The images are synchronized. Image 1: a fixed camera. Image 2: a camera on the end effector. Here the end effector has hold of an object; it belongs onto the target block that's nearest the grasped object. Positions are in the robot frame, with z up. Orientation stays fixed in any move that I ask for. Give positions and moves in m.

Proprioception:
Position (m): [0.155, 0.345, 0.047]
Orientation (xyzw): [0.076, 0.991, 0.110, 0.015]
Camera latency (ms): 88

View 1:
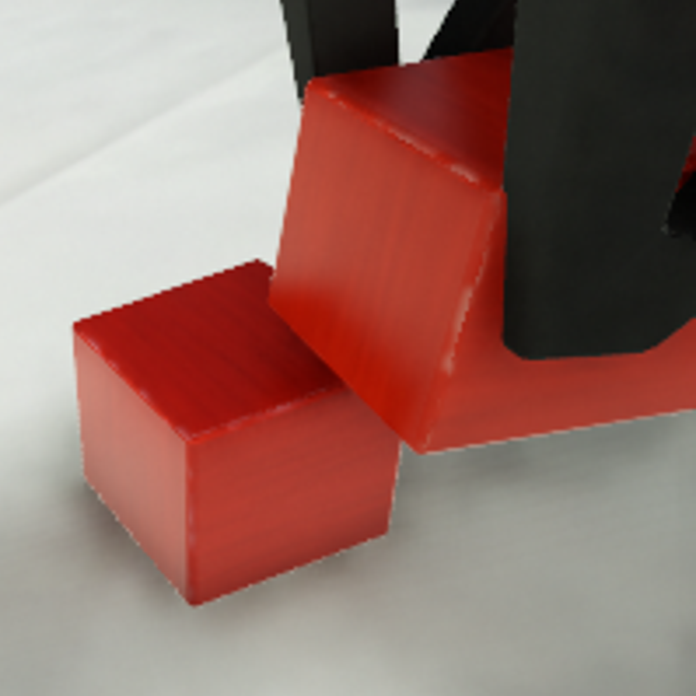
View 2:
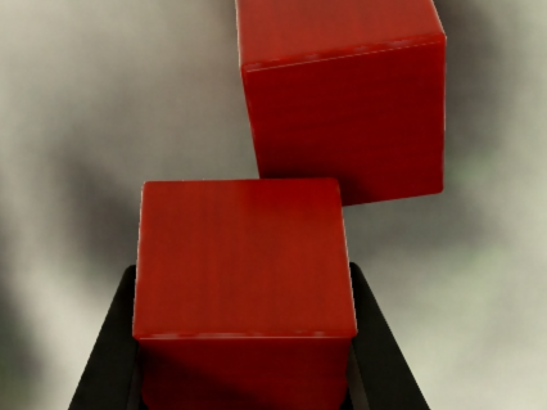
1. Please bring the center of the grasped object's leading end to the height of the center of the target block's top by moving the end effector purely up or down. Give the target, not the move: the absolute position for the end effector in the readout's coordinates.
[0.155, 0.345, 0.044]
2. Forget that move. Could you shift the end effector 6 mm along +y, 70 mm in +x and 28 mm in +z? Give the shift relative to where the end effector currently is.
[0.070, 0.006, 0.028]
